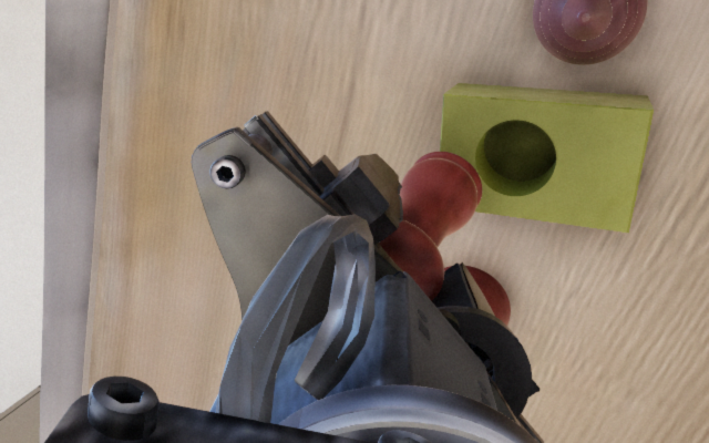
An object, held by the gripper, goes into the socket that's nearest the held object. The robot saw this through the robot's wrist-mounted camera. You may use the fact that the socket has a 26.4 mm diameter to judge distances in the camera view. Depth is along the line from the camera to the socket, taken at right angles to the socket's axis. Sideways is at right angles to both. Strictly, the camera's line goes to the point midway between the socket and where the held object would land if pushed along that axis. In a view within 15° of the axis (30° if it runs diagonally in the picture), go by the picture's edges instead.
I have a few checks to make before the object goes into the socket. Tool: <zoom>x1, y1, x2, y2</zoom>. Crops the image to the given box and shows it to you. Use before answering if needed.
<zoom>320, 70, 650, 400</zoom>
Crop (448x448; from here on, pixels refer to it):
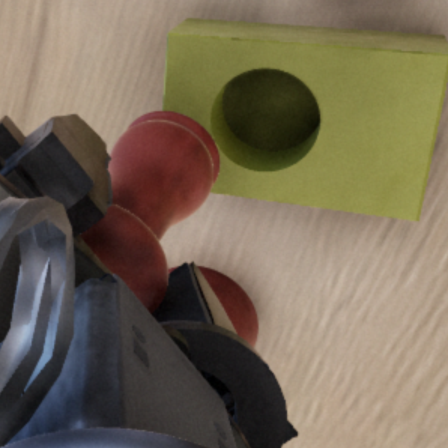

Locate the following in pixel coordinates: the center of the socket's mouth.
(264, 121)

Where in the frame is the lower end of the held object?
(170, 155)

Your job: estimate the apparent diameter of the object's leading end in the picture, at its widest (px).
103 px

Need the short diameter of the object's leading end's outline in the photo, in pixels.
85 px

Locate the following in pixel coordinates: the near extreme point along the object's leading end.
(192, 117)

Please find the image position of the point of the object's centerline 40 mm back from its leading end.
(109, 248)

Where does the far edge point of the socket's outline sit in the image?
(236, 164)

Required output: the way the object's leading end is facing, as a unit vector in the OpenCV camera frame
[0.43, -0.52, 0.74]

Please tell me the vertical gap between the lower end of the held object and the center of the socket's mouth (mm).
17.1 mm

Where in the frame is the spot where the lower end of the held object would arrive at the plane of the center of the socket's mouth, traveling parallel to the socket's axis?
(185, 135)

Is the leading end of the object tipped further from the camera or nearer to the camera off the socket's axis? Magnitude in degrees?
nearer, 12.5°

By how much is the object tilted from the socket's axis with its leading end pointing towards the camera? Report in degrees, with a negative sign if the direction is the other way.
12.5

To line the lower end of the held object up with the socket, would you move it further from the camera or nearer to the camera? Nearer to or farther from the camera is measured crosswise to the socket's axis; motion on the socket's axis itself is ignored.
nearer

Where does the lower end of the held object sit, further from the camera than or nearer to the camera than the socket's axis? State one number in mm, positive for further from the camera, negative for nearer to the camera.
13.6
